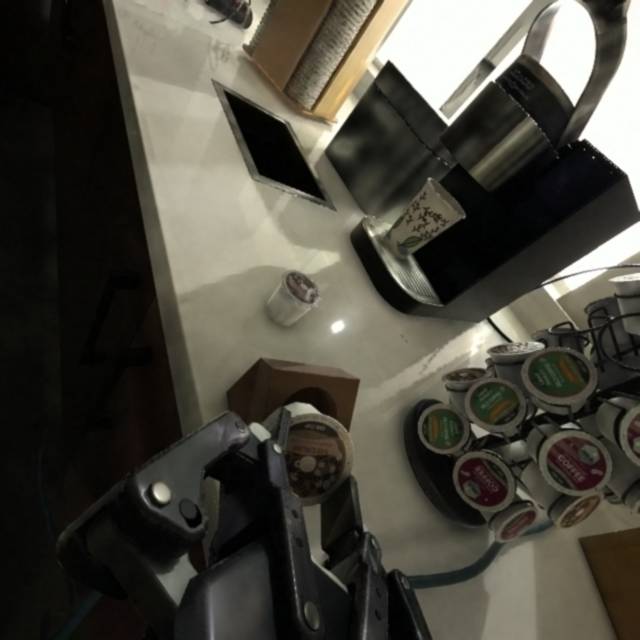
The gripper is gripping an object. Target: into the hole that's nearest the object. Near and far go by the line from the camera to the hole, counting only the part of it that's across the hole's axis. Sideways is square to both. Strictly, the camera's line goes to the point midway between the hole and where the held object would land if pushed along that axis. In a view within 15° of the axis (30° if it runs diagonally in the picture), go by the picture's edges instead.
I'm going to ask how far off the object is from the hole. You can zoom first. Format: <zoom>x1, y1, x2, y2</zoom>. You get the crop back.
<zoom>190, 350, 370, 530</zoom>
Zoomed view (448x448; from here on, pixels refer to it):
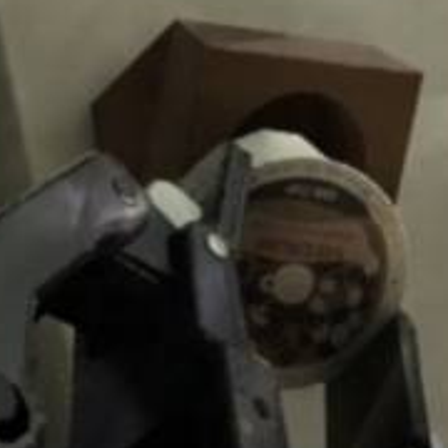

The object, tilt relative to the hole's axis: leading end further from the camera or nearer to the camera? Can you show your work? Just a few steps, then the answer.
Leading end at x=266, y=197
30 mm back along its center line: x=284, y=245
If it were straight, that would be at x=310, y=249
The difference has a component of 20.1 px nearer to the camera
At about 3.67 px/mm, that's 20.1 / 3.67 = 5.5 mm
Its tail end leans asin(5.5 / 30) = 11° that way, so its leading end points further from the camera
=> Further

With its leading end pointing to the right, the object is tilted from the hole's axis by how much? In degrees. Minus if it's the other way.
7

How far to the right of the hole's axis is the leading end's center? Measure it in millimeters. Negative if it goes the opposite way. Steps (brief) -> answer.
Leading end at x=266, y=197, hole at x=295, y=169
Gap along the axis ≈ 4.6 mm
Pushed straight in, it lands at x=261, y=190
Its miss has a component of 39.6 px to the left
Scale that way ≈ 3.79 px/mm
Offset = 39.6 / 3.79 = 10.4 mm
=> -10.4

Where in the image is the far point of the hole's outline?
x=339, y=219

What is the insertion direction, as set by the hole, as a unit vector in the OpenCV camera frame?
[-0.40, -0.11, 0.91]

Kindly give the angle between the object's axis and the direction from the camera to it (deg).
22 degrees

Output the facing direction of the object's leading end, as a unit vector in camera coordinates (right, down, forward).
[-0.20, -0.05, 0.98]
